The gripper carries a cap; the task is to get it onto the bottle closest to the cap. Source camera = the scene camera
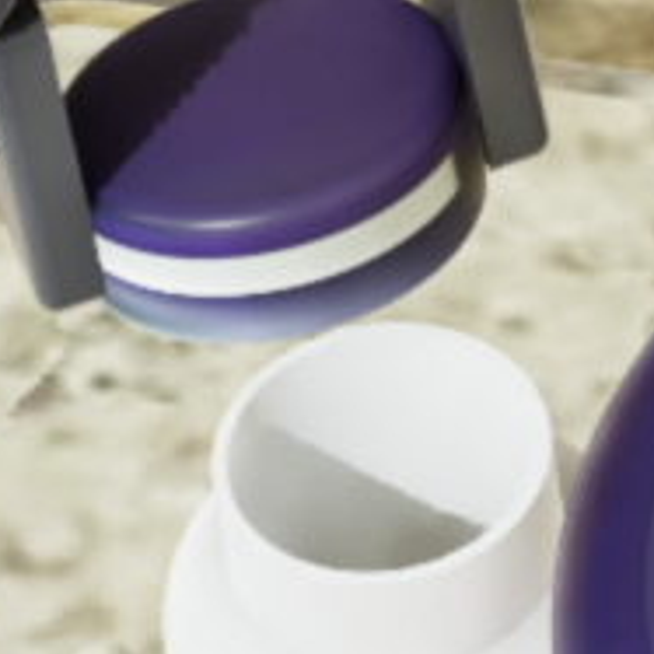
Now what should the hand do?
Swing the cap's rear end 3° to the right and 11° toward the viewer, pivoting on its bottom. Move the cap 5.3 mm to the right and 2.6 mm toward the viewer. Then guide it straight on.
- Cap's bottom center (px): (282, 216)
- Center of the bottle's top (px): (380, 450)
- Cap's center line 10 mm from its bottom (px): (261, 132)
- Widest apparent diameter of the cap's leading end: 418 px
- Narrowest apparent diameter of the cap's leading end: 240 px
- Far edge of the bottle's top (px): (357, 324)
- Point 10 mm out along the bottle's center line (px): (368, 384)
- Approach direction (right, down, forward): [0.13, 0.71, 0.70]
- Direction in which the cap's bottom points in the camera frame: [0.20, 0.82, 0.54]
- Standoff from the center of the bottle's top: 32.9 mm
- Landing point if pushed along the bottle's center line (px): (324, 440)
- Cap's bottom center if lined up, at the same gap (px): (341, 226)
